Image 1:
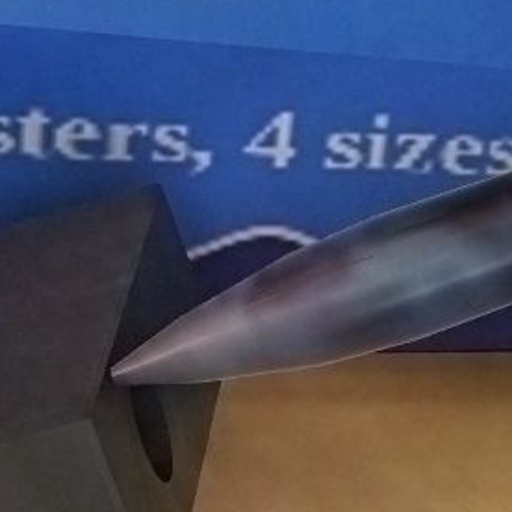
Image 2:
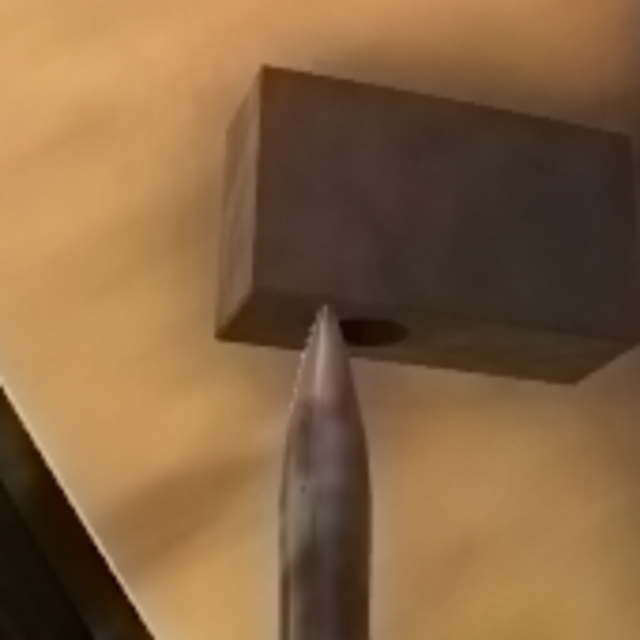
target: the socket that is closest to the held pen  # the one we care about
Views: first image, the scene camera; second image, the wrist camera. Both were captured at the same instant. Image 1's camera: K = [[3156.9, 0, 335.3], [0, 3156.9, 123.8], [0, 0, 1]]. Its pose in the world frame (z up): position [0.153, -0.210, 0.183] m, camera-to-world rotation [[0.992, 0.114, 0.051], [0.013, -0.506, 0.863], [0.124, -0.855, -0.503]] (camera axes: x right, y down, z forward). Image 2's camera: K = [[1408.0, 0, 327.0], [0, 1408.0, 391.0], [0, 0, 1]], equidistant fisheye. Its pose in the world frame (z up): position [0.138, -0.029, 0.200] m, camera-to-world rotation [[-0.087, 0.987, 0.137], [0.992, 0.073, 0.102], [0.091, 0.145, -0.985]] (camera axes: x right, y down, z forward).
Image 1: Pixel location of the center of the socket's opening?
[151, 422]

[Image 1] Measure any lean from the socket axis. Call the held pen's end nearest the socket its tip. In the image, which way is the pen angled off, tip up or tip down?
Tip down

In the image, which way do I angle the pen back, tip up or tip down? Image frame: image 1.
Tip up

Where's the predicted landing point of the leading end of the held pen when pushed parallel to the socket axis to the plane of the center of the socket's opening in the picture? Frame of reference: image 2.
[326, 303]

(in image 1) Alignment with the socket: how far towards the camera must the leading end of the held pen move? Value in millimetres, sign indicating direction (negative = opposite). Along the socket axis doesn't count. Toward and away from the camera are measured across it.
-9.7

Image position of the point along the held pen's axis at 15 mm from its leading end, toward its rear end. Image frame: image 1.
[297, 312]

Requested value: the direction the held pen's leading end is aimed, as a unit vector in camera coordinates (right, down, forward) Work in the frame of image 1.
[-0.93, 0.33, 0.18]

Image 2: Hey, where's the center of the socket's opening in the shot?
[367, 332]

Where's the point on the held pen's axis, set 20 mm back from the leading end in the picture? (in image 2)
[325, 478]

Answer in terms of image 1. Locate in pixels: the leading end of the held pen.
[114, 376]

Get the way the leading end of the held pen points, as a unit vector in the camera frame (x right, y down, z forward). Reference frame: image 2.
[0.00, -0.93, 0.36]

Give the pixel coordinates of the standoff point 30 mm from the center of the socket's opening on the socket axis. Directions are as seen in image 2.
[362, 584]

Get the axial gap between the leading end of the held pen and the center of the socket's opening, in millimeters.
0.5

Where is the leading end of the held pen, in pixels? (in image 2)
[326, 307]

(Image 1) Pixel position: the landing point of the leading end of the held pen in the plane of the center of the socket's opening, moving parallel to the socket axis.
[107, 378]

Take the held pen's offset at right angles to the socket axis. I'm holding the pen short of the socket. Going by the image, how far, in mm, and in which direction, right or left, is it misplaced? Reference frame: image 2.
4.7 mm, left

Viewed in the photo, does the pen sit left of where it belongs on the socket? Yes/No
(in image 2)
Yes

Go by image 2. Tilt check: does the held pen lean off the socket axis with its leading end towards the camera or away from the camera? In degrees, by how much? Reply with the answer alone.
3.6° away
